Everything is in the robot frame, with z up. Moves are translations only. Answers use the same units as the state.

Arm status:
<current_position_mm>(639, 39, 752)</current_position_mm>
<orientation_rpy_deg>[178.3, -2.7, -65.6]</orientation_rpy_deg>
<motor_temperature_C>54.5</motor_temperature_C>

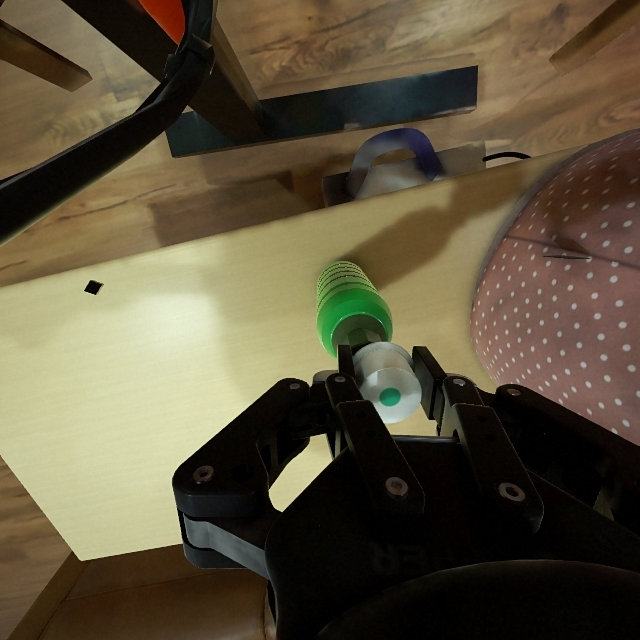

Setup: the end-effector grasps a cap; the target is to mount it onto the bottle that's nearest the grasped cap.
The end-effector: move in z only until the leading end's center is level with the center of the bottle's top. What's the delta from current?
(0, 0, -22)
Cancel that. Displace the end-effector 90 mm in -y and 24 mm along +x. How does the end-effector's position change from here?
(24, -90, 0)
